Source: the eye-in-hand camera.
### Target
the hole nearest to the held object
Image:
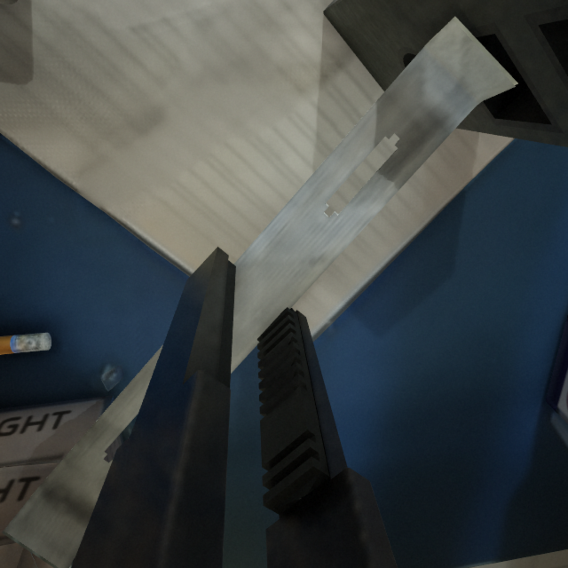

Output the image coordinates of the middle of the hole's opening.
(494, 82)

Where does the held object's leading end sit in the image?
(468, 62)

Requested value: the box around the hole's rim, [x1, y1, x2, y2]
[443, 33, 552, 124]

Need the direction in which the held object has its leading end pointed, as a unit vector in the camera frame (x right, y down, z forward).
[0.66, -0.74, -0.14]

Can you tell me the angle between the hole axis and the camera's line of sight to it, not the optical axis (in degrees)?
68.3

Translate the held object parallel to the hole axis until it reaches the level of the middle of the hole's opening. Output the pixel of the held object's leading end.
(475, 56)

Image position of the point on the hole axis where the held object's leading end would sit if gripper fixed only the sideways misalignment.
(488, 88)

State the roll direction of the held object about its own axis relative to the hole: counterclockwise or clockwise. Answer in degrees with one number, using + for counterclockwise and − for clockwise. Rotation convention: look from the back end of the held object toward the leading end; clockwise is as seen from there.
12.5

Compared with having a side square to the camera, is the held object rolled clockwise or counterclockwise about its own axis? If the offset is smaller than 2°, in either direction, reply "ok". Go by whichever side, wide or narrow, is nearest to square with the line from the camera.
clockwise

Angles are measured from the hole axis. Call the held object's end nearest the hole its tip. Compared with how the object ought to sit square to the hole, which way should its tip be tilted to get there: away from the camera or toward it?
Toward it

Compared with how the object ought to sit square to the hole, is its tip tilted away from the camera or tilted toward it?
Away from the camera

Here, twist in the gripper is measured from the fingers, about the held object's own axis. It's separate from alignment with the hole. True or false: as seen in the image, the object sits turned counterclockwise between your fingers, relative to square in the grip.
True

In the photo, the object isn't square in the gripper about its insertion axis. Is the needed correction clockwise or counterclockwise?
Clockwise

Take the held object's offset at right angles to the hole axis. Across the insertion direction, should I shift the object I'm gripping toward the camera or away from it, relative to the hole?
I should shift it away from the camera.

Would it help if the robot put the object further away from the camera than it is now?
Yes

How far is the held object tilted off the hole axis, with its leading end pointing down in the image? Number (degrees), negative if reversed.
-4.3

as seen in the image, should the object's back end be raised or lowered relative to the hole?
it should be raised.
